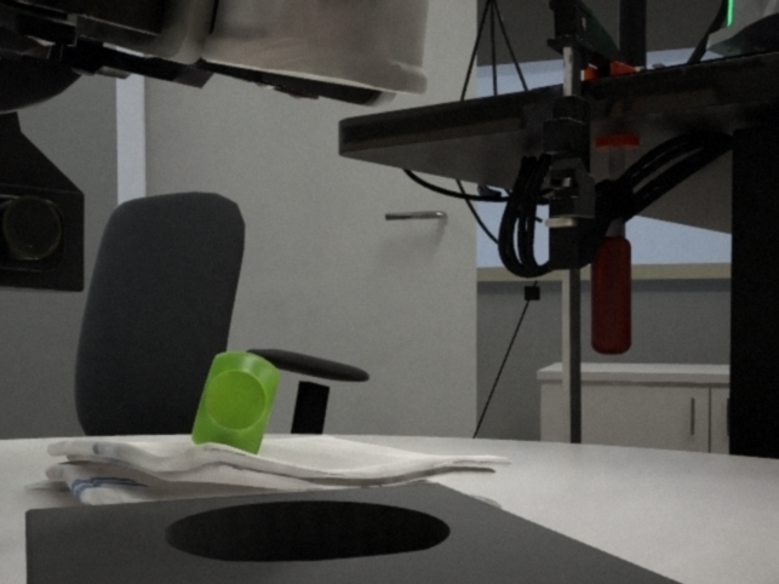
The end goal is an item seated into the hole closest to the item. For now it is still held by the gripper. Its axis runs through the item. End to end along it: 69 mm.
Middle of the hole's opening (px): (307,528)
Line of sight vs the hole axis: 77 degrees

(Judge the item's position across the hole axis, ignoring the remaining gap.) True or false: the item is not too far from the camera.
False
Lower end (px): (304,78)

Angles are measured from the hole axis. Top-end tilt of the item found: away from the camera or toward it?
The top end is tilted 13° toward the camera.

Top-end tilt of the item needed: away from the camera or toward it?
The top end needs tilting 13° away from the camera.
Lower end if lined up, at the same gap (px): (304,37)
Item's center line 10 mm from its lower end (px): (313,22)

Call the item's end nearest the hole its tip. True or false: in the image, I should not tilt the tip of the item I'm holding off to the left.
True

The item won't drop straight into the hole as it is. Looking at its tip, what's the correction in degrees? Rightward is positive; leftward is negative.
+9°
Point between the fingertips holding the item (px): (313,22)
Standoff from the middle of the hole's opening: 77.4 mm
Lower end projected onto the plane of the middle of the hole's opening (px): (307,495)
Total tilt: 16 degrees
